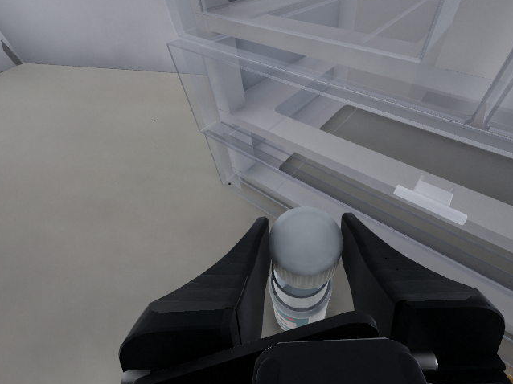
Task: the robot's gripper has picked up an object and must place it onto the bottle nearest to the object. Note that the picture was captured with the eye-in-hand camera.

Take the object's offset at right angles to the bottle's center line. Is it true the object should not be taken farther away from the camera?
Yes
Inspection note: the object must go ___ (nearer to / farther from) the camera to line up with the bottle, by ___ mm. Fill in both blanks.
Nearer to, 6 mm
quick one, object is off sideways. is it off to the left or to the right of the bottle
to the right
